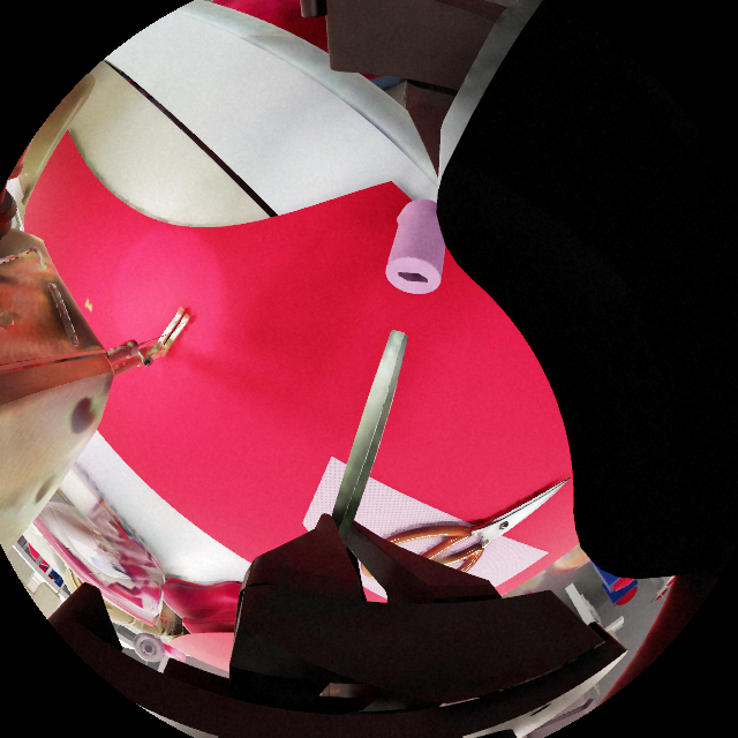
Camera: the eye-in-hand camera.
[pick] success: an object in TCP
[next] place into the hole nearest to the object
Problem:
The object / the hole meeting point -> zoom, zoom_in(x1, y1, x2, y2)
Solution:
zoom_in(320, 220, 530, 430)
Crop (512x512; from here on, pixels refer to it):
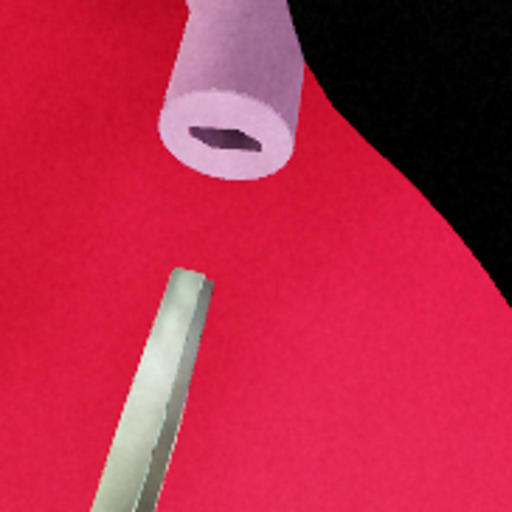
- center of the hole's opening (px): [225, 139]
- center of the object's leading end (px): [194, 273]
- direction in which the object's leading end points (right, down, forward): [0.29, -0.95, 0.07]
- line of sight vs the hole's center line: 51°
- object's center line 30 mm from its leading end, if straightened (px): [152, 456]
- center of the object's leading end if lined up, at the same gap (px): [199, 258]
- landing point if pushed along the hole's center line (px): [220, 156]
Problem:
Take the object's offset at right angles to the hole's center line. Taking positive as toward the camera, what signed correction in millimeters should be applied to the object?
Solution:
+5 mm
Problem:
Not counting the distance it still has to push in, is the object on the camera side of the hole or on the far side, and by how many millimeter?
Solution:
On the far side, 5 mm.
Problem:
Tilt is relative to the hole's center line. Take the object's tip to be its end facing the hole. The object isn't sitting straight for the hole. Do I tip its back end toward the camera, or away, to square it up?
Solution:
Toward
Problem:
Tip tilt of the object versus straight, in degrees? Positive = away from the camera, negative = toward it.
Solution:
-15°
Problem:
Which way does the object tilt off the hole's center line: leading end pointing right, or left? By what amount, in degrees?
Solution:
right, 4°
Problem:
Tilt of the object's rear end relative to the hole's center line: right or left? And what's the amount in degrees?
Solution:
left, 4°
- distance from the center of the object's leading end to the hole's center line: 5 mm
